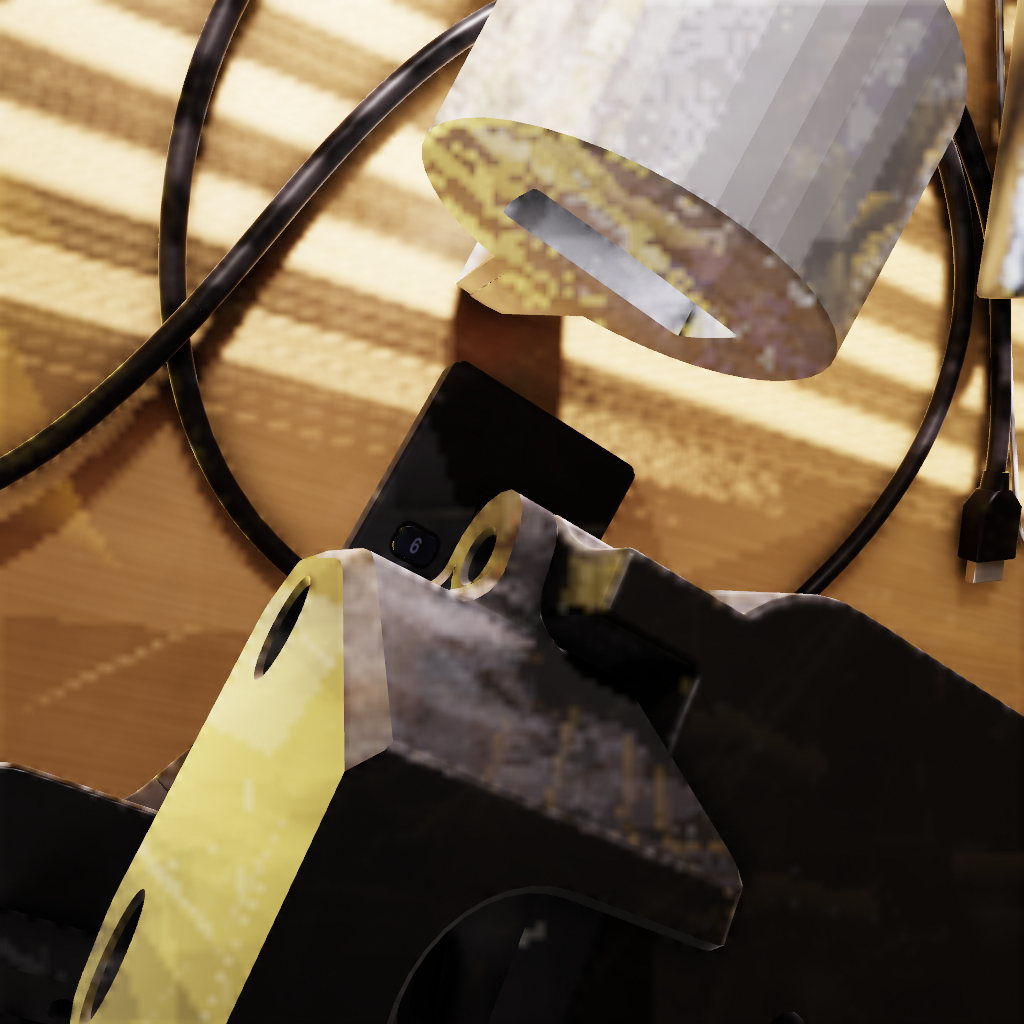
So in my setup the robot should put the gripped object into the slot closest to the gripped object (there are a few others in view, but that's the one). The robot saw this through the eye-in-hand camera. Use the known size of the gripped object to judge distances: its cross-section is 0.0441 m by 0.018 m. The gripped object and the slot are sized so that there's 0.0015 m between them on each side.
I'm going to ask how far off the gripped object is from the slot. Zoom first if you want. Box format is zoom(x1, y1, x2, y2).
zoom(380, 170, 850, 640)
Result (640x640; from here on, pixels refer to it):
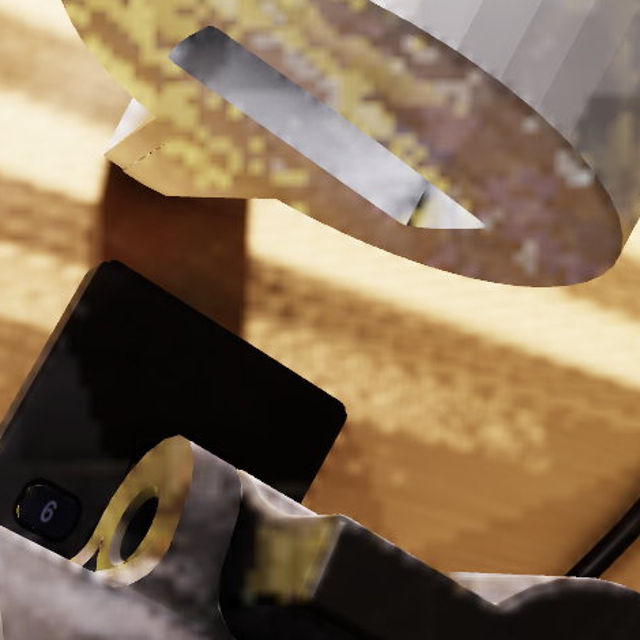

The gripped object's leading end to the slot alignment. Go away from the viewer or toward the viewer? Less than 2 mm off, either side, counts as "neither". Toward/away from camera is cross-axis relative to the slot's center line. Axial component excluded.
toward

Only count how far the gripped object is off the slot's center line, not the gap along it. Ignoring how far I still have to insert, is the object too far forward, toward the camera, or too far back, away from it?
It's too far back.

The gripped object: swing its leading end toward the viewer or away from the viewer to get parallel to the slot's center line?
toward

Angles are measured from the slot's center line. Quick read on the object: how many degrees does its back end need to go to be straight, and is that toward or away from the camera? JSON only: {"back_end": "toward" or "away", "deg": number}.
{"back_end": "away", "deg": 4}

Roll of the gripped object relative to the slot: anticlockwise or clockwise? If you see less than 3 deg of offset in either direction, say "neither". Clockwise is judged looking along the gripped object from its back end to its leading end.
anticlockwise

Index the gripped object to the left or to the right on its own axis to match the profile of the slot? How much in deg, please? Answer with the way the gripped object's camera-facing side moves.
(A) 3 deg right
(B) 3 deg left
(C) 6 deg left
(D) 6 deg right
D

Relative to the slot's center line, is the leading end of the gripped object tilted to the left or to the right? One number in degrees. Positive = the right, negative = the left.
1

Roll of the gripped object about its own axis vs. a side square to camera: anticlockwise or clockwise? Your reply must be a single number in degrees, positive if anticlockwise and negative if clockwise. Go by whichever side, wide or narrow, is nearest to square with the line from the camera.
-15
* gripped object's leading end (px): [218, 335]
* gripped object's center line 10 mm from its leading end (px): [186, 392]
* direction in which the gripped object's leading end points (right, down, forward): [0.48, -0.87, 0.07]
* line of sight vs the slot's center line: 72 deg
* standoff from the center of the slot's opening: 0.0283 m
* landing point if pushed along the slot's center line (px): [305, 171]
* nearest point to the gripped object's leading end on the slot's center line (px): [227, 323]
